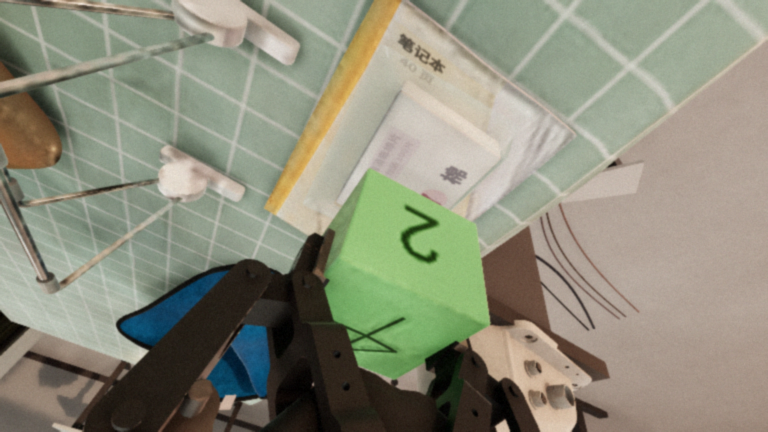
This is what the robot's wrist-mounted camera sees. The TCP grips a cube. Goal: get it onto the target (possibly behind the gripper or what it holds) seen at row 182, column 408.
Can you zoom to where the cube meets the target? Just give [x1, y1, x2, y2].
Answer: [180, 22, 590, 432]
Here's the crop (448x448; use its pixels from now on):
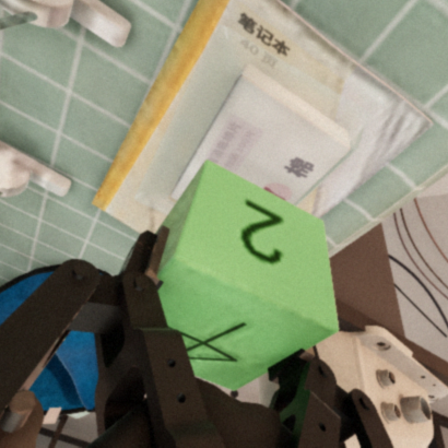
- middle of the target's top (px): (249, 175)
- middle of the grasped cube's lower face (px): (229, 232)
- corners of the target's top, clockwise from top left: (238, 64), (364, 143), (256, 247), (162, 199)
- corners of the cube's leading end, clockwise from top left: (210, 152), (324, 221), (243, 291), (147, 243)
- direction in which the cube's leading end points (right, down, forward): [0.13, -0.63, 0.77]
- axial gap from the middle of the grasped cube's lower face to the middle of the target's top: 46 mm
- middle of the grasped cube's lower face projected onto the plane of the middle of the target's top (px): (241, 180)
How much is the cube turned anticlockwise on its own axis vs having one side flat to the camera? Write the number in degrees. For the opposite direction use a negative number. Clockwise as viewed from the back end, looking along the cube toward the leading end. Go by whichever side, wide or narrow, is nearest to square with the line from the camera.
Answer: -24.8
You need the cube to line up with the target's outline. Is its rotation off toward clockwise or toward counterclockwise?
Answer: It's off toward clockwise.
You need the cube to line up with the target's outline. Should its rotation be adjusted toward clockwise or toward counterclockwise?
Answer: It should be adjusted toward counterclockwise.
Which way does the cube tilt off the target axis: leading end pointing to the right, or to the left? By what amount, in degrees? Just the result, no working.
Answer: left, 2.1°
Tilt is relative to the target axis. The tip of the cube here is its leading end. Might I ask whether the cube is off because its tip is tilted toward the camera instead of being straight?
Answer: No
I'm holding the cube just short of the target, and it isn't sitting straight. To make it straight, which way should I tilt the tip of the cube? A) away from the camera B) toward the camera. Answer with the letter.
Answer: B
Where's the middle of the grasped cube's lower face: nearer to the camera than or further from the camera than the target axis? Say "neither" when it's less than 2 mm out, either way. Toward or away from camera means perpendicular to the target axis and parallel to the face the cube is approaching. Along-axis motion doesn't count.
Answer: further
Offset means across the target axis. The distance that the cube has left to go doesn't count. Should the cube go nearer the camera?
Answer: Yes
